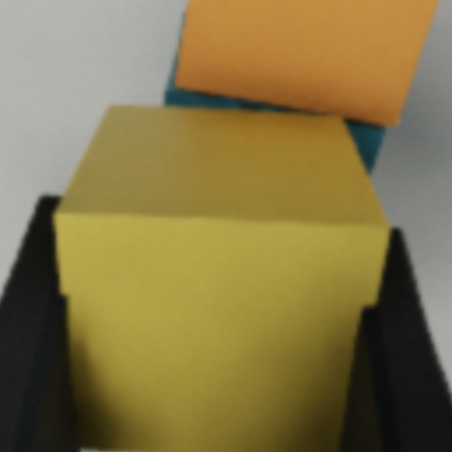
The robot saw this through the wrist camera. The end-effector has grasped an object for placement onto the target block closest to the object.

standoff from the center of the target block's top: 8 mm
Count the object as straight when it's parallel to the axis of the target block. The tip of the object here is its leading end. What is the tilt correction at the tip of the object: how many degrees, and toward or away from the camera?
9° toward the camera
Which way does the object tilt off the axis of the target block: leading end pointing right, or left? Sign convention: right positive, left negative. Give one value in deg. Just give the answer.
-2
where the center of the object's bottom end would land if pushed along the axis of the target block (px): [221, 190]
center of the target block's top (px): [255, 201]
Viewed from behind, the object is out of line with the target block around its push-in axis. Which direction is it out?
Counterclockwise
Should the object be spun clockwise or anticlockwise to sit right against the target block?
clockwise
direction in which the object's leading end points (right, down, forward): [-0.05, -0.52, 0.85]
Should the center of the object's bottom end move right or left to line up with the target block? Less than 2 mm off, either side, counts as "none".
right
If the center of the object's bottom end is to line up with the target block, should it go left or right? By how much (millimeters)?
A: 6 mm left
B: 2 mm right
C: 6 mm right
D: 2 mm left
C
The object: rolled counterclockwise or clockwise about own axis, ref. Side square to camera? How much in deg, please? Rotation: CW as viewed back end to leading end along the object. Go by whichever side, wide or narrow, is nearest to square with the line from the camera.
clockwise, 1 deg
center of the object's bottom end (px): [219, 214]
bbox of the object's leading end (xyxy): [108, 104, 342, 308]
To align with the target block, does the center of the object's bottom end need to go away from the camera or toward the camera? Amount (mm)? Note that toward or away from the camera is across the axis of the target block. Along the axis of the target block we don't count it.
away, 2 mm
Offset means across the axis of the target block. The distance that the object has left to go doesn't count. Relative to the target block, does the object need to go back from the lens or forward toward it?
Back from the lens, 2 mm.
